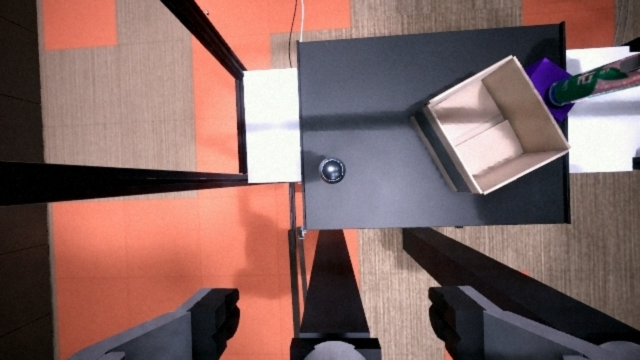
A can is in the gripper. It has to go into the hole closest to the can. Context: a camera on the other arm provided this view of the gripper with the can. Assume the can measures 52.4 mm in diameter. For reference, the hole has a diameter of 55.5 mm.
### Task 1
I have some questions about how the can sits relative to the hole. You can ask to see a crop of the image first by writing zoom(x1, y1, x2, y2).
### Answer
zoom(500, 20, 640, 160)
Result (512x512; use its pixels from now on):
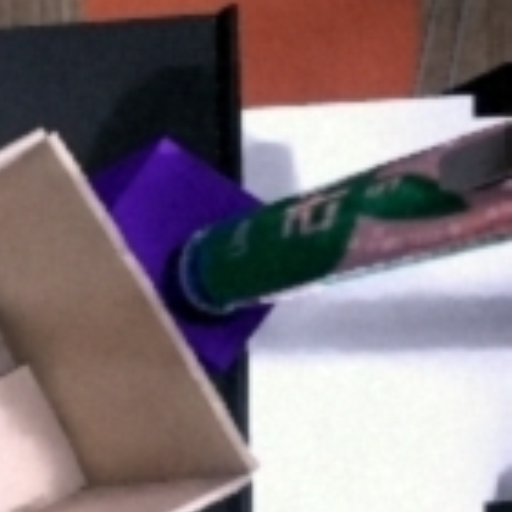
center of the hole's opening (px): [210, 280]
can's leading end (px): [217, 269]
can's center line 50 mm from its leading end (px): [344, 231]
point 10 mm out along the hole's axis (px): [231, 272]
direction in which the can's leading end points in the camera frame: [-0.09, -0.05, 0.99]
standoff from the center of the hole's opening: 5 mm
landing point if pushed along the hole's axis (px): [206, 273]

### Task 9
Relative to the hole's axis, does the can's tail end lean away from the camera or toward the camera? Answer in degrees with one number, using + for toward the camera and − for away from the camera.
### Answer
-7

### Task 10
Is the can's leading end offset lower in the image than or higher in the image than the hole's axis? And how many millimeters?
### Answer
higher, 5 mm

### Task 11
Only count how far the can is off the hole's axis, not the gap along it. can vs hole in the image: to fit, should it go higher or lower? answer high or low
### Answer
low

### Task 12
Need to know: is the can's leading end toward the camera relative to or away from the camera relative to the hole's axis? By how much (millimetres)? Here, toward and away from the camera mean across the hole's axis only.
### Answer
toward, 1 mm

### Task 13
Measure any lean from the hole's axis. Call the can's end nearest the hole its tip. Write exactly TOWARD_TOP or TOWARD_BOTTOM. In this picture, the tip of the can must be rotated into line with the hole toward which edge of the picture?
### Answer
TOWARD_BOTTOM

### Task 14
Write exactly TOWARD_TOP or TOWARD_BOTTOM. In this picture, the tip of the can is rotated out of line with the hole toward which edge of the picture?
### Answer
TOWARD_TOP
